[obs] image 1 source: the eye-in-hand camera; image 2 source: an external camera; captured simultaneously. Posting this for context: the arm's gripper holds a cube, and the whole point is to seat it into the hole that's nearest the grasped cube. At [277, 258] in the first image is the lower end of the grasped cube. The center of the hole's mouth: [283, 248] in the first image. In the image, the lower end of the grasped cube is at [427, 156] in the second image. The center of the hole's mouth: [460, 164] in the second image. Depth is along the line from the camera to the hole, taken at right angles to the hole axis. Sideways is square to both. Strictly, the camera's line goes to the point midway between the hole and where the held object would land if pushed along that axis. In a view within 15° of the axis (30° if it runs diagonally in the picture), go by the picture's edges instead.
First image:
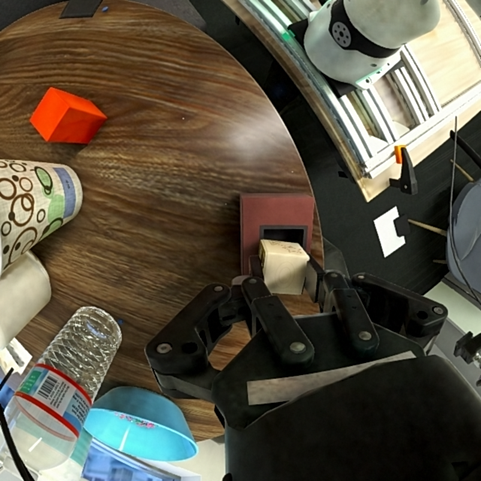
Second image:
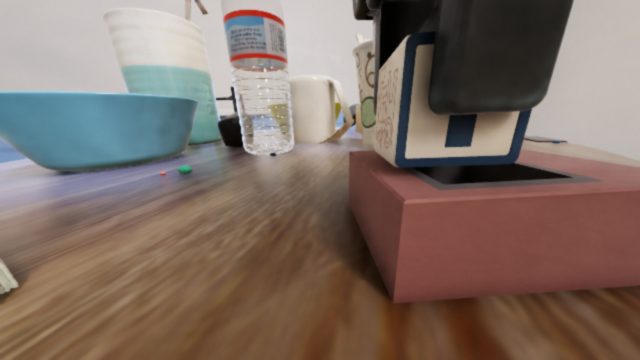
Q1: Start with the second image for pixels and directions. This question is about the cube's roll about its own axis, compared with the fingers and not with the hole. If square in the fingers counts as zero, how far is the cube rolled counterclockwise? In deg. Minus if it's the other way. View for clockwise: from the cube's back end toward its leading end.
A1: -8
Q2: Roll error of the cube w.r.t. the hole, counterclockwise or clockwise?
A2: Clockwise
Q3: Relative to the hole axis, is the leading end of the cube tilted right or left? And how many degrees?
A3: Right, 1°
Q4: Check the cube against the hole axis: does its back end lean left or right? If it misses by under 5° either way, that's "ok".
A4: ok
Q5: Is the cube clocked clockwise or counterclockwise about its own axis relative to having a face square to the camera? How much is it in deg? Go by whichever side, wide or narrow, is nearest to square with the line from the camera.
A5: Counterclockwise, 25°
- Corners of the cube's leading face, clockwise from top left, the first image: [260, 238], [299, 241], [292, 276], [255, 274]
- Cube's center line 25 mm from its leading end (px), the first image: [283, 273]
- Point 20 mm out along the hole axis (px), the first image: [289, 258]
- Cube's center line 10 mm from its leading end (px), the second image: [431, 124]
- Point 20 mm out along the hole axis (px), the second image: [474, 94]
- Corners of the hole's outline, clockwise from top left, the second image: [390, 156], [470, 152], [577, 177], [444, 184]
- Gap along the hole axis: 2 mm
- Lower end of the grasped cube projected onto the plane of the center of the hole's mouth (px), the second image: [426, 162]
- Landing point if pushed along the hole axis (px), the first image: [276, 257]
